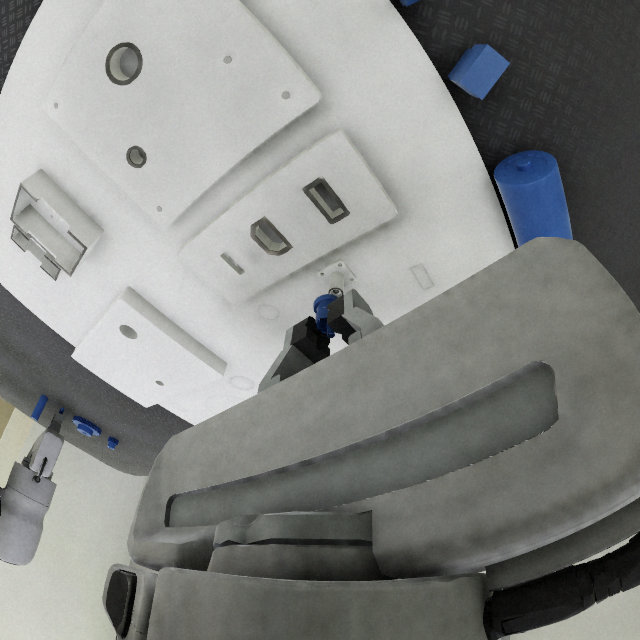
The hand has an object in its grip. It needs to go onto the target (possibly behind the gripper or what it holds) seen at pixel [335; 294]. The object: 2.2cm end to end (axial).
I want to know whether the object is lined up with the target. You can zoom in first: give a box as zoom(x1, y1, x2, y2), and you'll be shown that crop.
zoom(270, 250, 370, 350)
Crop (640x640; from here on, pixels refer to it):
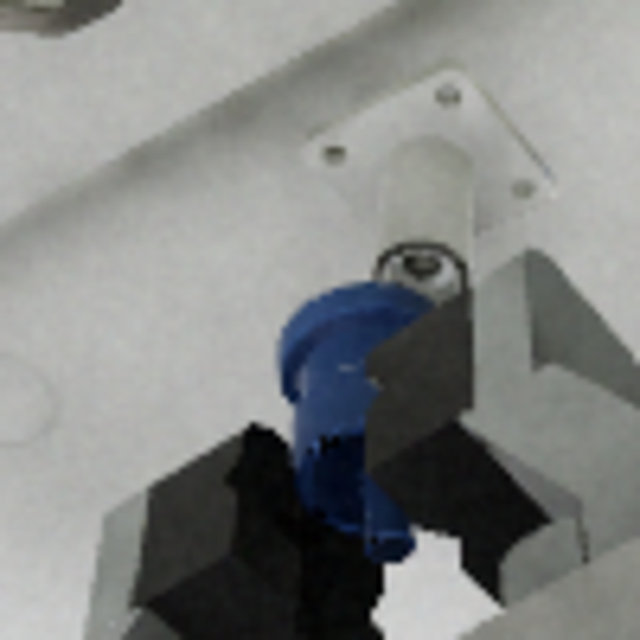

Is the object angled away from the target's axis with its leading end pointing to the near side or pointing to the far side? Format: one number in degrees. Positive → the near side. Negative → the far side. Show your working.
If it were straight, the object would be seen about 44° from end-on
It's seen about 43° from end-on
Its back end leans 44 - 43 = 1° to the near side, so its leading end points to the far side
So: -1

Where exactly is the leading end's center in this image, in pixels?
(364, 345)

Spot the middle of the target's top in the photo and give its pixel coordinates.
(421, 281)

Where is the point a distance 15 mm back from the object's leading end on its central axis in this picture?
(382, 479)

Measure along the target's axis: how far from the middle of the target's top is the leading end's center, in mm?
10.7 mm

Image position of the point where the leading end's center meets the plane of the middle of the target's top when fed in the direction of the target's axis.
(373, 258)

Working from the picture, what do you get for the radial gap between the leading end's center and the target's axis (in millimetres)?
4.7 mm
